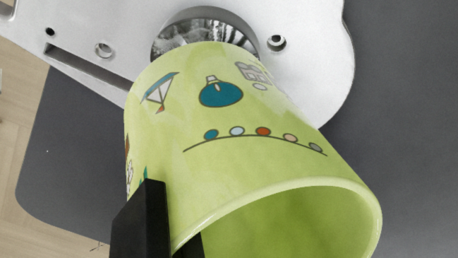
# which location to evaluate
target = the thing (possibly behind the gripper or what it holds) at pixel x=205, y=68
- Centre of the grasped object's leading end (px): (201,107)
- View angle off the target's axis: 37°
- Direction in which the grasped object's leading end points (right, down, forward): [-0.31, -0.44, 0.84]
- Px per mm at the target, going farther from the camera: 1.3
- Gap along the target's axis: 29.6 mm
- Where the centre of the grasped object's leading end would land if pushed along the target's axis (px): (208,76)
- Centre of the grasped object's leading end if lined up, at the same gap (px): (197,99)
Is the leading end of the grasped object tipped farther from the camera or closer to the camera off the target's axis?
Farther
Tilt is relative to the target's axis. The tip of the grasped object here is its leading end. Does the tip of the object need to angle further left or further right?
Further right
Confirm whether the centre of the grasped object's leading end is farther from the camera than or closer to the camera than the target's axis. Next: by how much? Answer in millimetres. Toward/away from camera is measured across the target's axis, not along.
Farther, 5.1 mm
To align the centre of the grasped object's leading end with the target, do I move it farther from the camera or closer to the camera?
Closer
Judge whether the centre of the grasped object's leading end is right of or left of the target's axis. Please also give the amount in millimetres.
Right, 3.3 mm
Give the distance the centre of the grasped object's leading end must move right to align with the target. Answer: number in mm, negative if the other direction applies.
-3.3
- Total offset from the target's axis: 6.1 mm
